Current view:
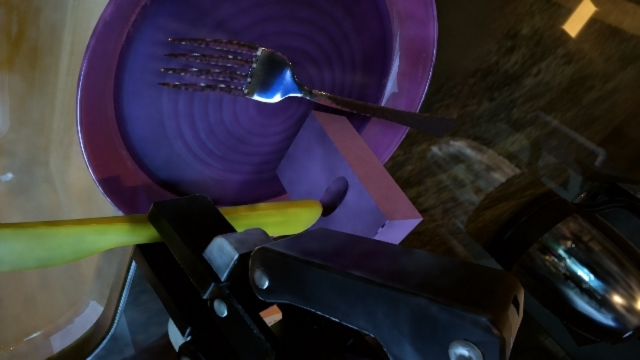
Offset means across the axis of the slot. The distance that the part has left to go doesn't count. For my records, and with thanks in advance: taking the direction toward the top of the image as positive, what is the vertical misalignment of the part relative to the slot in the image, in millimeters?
-9.6 mm
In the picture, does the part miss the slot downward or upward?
It misses downward in the picture.
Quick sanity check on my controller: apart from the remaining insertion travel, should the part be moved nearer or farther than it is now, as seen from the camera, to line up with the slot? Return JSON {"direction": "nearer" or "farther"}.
{"direction": "nearer"}
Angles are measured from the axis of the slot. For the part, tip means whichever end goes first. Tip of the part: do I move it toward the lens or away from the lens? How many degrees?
Toward the lens, 5.6°
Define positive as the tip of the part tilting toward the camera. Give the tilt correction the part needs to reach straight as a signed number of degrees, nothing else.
5.6
